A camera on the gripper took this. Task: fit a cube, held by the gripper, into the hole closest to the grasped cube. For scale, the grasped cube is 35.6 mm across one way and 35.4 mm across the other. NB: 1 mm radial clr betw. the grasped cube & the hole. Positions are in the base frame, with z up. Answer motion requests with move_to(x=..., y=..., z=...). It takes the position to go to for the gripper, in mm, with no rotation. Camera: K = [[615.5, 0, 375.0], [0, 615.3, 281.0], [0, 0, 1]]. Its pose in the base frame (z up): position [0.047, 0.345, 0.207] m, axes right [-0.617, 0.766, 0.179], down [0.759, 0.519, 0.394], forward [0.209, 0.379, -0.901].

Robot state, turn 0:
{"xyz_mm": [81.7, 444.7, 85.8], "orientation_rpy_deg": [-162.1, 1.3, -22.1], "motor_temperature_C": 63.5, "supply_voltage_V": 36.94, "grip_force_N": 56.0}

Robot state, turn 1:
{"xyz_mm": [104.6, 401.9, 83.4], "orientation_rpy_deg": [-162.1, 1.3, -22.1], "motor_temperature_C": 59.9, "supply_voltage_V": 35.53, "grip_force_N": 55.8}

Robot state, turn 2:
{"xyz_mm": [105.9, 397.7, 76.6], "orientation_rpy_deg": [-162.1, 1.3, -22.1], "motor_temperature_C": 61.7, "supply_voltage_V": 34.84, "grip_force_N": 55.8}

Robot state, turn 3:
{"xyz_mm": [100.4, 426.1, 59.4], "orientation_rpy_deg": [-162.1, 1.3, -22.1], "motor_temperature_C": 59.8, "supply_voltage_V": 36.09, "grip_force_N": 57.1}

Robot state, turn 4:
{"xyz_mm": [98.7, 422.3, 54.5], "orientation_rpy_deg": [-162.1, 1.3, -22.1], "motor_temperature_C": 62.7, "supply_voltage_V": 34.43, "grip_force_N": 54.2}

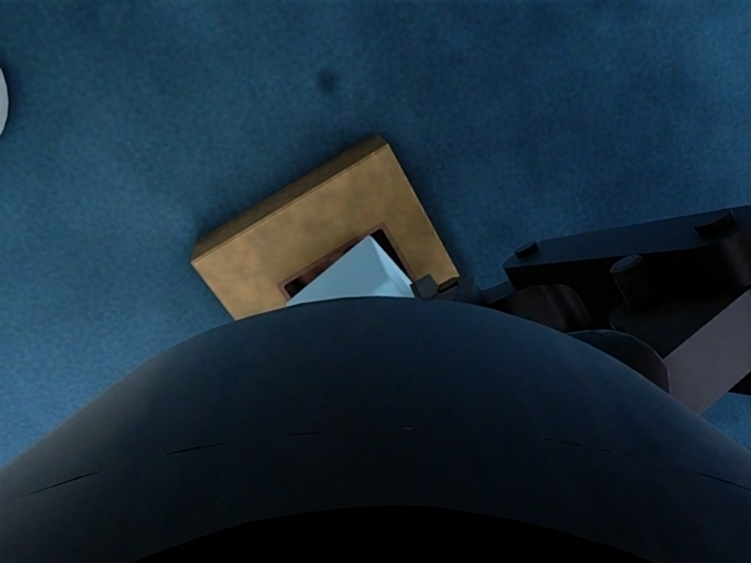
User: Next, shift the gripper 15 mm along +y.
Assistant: move_to(x=98.7, y=437.3, z=54.5)
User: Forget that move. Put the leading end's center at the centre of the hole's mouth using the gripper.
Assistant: move_to(x=98.7, y=422.4, z=50.7)
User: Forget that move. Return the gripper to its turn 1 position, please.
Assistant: move_to(x=104.6, y=401.9, z=83.4)
